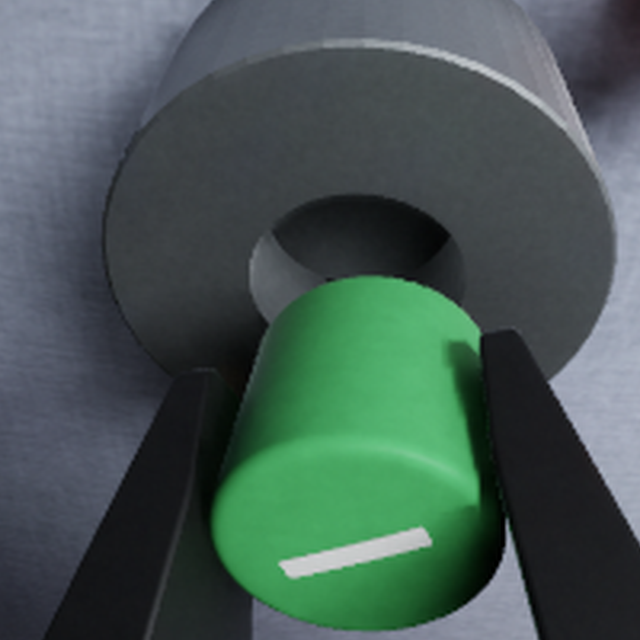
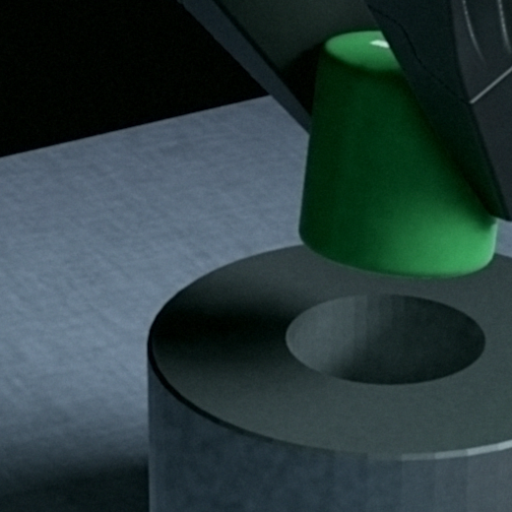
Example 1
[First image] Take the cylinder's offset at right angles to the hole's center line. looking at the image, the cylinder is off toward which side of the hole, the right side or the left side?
the right side
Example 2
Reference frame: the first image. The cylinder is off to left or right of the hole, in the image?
Right
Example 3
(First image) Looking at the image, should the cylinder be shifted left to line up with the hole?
Yes
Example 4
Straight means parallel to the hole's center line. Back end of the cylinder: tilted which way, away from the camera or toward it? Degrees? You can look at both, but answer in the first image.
Toward the camera, 9°
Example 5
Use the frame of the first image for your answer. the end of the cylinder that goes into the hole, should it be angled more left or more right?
left
